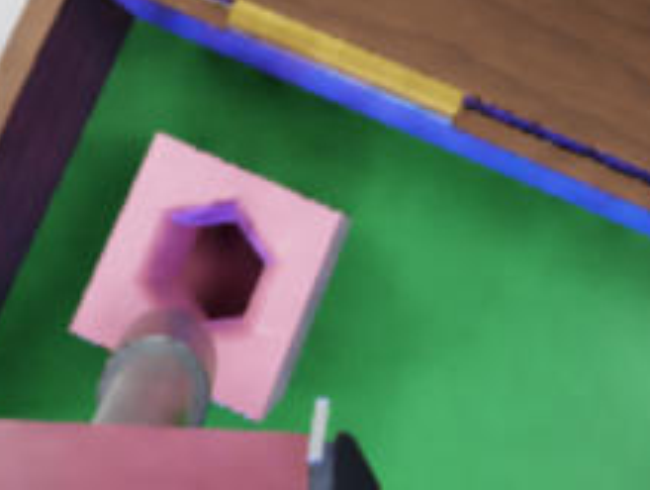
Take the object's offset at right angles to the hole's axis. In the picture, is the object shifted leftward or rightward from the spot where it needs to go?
It's shifted leftward.
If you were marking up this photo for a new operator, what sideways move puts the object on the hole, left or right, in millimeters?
Right, 1.7 mm
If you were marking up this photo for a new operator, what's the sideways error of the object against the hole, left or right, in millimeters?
Left, 1.7 mm
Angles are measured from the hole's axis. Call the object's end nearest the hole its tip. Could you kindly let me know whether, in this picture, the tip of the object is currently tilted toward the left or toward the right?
The tip is tilted toward the left.
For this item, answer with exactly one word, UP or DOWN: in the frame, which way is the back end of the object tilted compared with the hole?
DOWN
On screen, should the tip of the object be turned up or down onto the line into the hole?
down
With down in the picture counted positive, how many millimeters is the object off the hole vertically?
9.0 mm
